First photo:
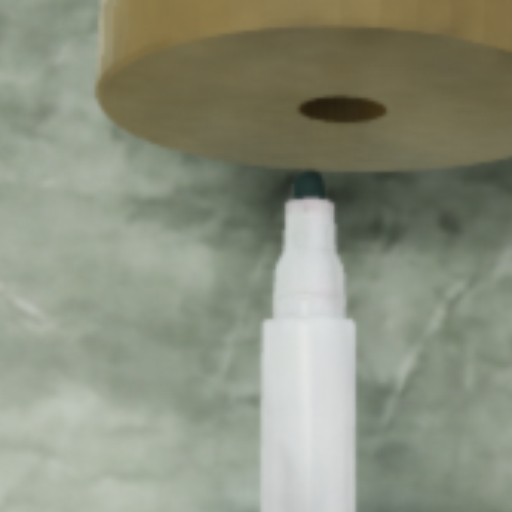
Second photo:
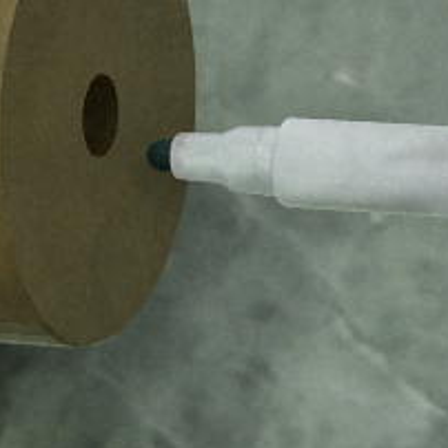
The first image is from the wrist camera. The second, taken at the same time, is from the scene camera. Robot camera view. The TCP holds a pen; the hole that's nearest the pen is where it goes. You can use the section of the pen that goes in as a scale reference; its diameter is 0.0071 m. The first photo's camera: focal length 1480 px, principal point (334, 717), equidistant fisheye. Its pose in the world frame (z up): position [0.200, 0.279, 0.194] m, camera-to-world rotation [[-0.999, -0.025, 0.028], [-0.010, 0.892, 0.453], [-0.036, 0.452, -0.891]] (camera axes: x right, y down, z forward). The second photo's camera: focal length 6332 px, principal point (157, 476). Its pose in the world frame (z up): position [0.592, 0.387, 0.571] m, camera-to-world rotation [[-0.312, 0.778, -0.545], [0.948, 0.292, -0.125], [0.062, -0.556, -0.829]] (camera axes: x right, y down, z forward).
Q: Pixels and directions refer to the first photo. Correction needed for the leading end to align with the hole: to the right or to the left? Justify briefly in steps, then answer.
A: Leading end at (309, 170), hole at (342, 109)
Gap along the axis ≈ 5.9 mm
Pushed straight in, it lands at (311, 115)
Its miss has a component of 31.0 px to the left
Scale that way ≈ 10.02 px/mm
Offset = 31.0 / 10.02 = 3.1 mm
=> Right
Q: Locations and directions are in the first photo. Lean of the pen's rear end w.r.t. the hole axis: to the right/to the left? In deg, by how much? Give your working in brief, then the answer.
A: Leading end at (309, 170)
30 mm back along its center line: (308, 465)
If it were straight, that would be at (302, 465)
The difference has a component of 5.3 px to the right
At about 10.15 px/mm, that's 5.3 / 10.15 = 0.5 mm
Its rear end leans asin(0.5 / 30) = 1° that way, so its leading end points to the left
=> 1° right
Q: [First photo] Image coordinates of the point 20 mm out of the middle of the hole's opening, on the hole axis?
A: (338, 303)
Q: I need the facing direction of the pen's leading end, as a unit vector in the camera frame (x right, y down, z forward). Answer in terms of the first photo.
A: [0.00, -0.99, -0.12]
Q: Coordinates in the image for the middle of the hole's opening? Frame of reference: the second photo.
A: (100, 115)
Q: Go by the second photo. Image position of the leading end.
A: (147, 153)
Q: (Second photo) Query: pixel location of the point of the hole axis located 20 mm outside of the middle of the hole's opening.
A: (276, 125)
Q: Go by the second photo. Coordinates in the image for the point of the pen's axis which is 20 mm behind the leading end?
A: (326, 164)
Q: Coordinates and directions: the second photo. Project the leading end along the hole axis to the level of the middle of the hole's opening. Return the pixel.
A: (96, 151)
